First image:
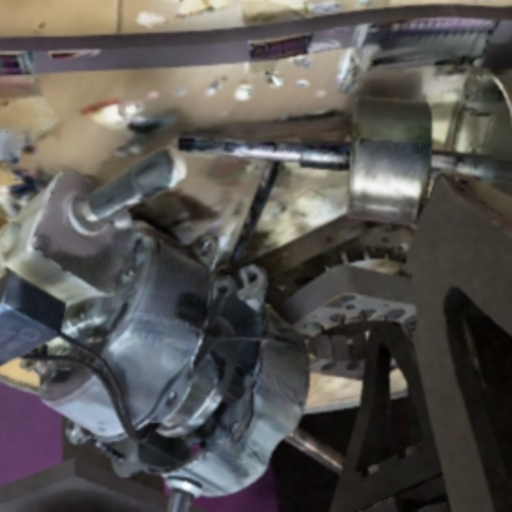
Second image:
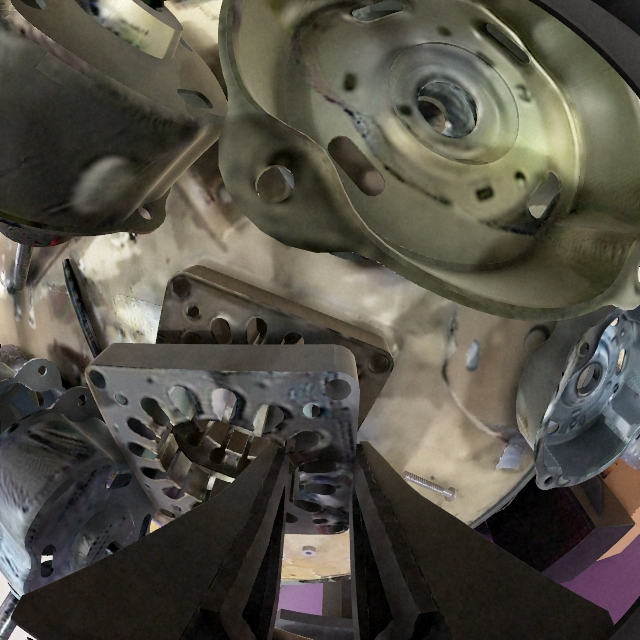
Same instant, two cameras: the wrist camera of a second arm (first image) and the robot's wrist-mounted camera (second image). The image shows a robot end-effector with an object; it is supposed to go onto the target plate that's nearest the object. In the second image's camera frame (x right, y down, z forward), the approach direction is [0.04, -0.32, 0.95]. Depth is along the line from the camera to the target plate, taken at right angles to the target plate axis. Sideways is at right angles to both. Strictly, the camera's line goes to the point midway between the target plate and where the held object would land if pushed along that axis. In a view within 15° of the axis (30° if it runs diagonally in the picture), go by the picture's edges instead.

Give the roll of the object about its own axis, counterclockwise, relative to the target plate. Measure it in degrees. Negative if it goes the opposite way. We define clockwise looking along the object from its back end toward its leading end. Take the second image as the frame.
22.9
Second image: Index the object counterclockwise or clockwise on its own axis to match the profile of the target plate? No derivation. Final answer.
Clockwise
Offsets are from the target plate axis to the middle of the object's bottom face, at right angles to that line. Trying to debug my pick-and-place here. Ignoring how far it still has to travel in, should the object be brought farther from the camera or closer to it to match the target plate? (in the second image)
Closer
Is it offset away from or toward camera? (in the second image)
Away
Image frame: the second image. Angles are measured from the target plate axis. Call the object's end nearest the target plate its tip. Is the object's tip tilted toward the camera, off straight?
Yes.
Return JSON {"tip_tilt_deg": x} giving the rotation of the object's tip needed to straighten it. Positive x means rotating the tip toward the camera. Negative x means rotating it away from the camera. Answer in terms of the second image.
{"tip_tilt_deg": -4.9}
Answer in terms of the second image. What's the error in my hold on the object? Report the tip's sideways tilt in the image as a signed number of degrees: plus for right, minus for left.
-3.6°
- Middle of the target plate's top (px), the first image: [362, 287]
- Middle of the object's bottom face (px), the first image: [353, 315]
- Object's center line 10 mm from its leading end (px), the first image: [358, 337]
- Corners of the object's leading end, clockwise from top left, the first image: [234, 334], [338, 262], [481, 294], [364, 358]
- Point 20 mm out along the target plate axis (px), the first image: [375, 328]
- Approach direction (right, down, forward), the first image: [-0.04, -0.72, 0.69]
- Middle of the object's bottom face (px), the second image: [235, 445]
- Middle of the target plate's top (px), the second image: [248, 409]
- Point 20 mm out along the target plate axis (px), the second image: [232, 448]
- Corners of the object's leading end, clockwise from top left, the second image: [102, 342], [357, 343], [347, 508], [171, 495]
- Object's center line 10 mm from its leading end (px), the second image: [228, 469]
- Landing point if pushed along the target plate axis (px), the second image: [242, 426]
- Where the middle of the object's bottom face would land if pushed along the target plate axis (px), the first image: [346, 294]
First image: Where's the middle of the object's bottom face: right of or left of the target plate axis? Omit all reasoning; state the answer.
Left
